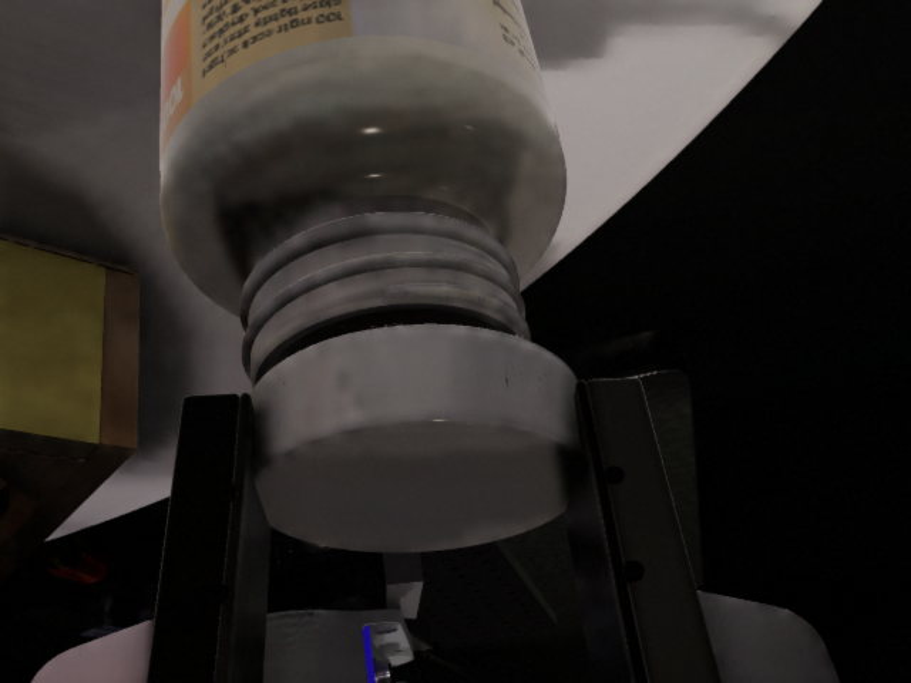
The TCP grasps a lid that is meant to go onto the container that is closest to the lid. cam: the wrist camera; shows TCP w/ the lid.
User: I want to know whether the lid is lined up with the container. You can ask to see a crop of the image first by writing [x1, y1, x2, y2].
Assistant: [140, 100, 640, 600]
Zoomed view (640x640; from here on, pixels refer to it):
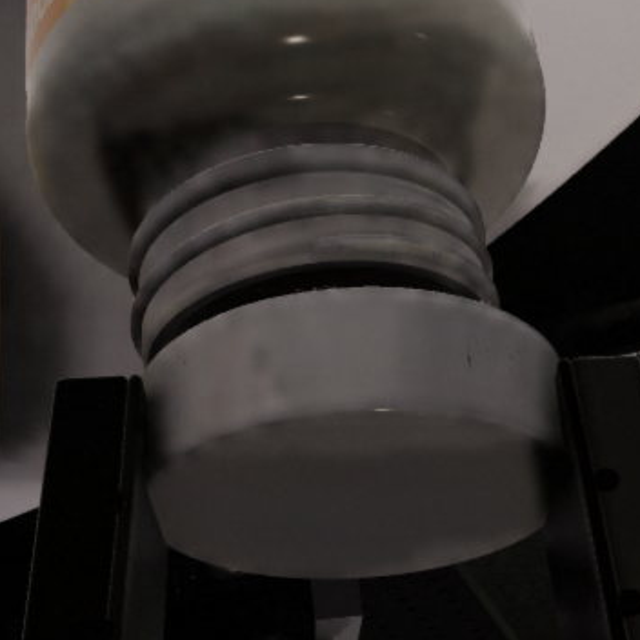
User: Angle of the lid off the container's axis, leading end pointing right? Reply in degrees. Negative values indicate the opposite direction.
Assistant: +5
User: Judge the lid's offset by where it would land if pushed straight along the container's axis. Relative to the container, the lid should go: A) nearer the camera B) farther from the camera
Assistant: B
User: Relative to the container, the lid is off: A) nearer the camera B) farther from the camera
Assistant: A
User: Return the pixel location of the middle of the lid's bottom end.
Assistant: (352, 396)
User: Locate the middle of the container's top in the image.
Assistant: (322, 355)
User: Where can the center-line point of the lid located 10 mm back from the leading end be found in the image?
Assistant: (357, 494)
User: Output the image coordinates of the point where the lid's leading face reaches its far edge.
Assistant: (362, 479)
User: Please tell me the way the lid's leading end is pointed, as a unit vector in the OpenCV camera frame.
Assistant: [-0.07, -0.86, 0.51]
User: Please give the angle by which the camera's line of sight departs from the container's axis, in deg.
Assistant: 61 deg
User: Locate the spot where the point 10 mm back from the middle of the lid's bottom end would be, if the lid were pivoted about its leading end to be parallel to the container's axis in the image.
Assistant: (366, 493)
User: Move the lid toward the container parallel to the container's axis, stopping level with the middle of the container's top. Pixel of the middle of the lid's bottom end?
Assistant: (344, 341)
